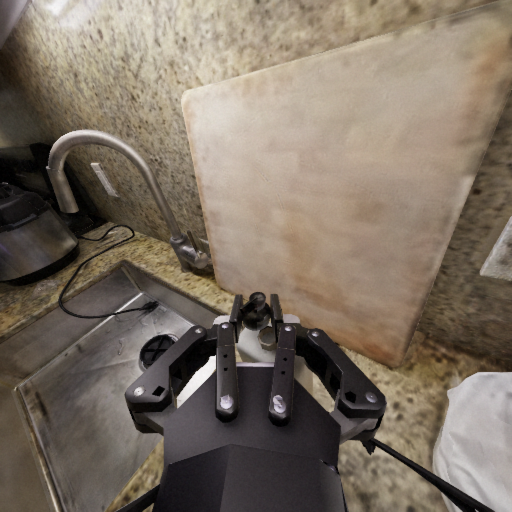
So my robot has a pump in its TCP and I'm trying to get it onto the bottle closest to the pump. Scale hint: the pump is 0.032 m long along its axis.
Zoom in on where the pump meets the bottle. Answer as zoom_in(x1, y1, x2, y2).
zoom_in(220, 280, 320, 380)
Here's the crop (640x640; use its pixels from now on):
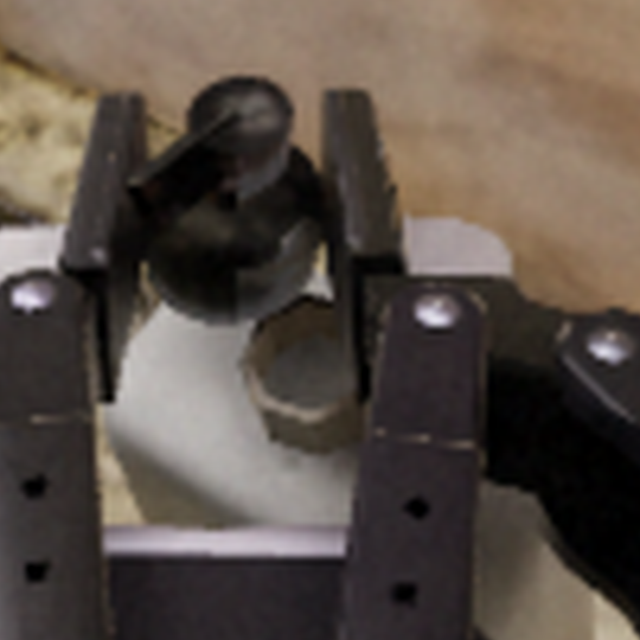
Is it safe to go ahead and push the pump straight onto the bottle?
Not yet. Swing the pump's tail end 11 degrees left and 3 degrees to the far side, pivoting on its leading end. Move the pump 7.2 mm right and 15.2 mm to the near side. Then guide it straight on.
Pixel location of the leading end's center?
(232, 253)
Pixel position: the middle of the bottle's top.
(310, 354)
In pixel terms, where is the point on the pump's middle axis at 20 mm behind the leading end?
(237, 163)
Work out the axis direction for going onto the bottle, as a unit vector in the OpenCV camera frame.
[0.17, 0.79, 0.60]
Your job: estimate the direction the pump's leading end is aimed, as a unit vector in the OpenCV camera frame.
[-0.03, 0.79, 0.61]
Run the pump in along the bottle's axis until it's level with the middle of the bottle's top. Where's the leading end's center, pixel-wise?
(238, 278)
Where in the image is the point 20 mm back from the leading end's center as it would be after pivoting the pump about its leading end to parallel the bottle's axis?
(207, 164)
